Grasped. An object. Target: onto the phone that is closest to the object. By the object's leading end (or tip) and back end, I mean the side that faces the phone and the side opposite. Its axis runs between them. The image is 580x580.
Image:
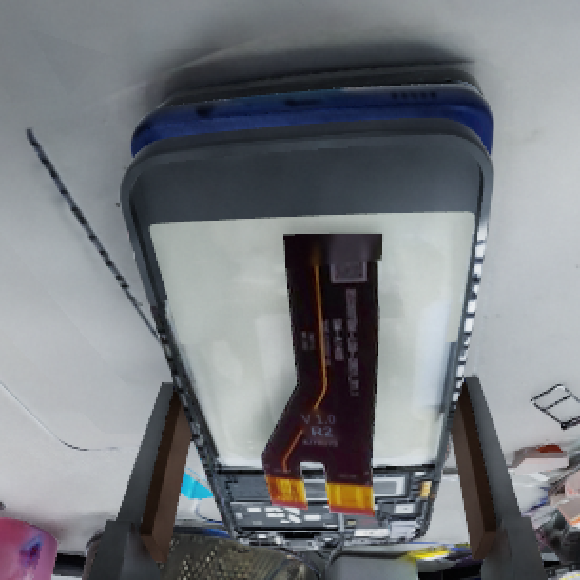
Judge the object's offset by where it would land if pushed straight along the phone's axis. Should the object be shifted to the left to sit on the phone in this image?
No
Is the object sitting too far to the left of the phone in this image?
Yes
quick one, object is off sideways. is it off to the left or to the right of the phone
to the left
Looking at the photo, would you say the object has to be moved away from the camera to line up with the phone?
No
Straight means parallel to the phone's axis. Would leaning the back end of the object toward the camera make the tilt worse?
Yes
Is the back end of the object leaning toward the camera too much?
Yes
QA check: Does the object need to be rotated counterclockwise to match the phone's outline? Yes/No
Yes
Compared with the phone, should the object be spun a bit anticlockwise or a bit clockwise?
anticlockwise
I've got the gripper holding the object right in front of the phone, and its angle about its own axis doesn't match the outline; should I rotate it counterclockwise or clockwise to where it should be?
Rotate it 2° counterclockwise.
